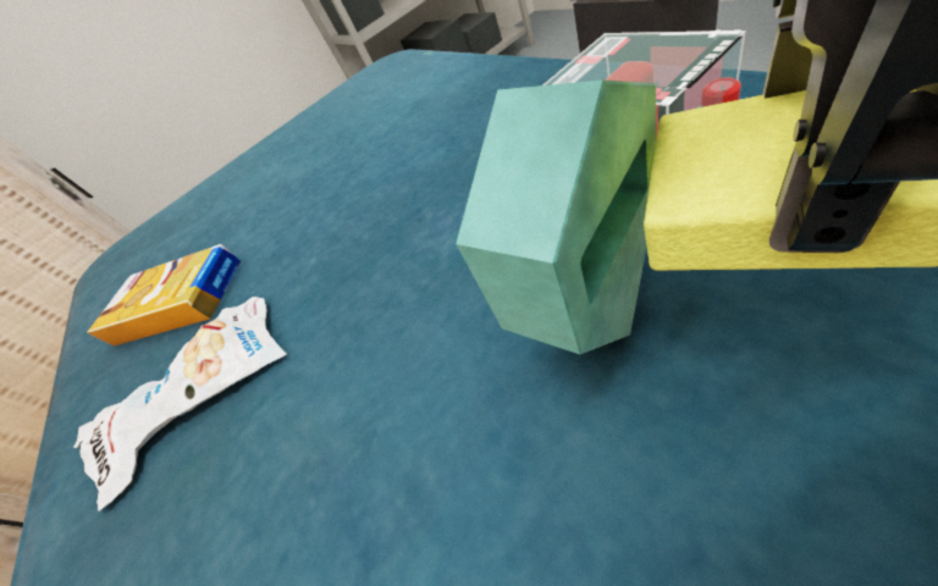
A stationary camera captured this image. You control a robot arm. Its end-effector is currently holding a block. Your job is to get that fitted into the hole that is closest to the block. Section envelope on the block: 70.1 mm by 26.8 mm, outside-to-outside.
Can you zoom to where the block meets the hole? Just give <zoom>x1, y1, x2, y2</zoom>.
<zoom>490, 40, 890, 440</zoom>
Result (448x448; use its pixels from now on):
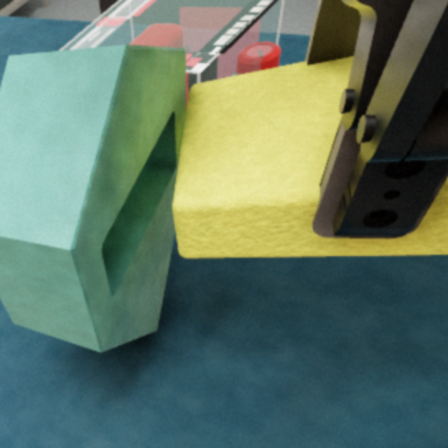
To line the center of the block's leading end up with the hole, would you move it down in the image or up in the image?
Down
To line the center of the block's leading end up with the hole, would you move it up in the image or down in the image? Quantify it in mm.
Down, 13.6 mm
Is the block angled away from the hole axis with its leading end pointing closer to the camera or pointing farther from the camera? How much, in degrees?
Closer, 6 degrees
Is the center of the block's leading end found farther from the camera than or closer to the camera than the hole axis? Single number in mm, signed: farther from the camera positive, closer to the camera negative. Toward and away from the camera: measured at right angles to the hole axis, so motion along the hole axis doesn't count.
13.6
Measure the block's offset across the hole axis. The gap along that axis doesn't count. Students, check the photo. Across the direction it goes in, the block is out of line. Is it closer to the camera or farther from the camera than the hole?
Farther
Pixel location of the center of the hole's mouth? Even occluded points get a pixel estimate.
[144, 201]
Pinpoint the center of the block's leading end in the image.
[184, 167]
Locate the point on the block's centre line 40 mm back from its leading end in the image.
[318, 151]
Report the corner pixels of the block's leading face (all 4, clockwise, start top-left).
[189, 83], [193, 138], [178, 260], [170, 207]
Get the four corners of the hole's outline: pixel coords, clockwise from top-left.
[174, 107], [176, 167], [112, 300], [100, 247]
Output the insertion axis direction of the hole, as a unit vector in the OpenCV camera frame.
[-0.79, -0.22, 0.57]
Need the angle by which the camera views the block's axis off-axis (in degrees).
83 degrees
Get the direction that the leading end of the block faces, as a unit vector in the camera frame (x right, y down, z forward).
[-0.85, -0.02, 0.53]
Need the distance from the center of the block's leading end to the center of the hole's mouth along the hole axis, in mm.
8.2 mm
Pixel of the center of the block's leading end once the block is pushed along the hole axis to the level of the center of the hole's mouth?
[161, 165]
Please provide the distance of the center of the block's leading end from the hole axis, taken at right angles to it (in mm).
19.2 mm
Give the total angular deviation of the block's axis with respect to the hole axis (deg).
13 degrees
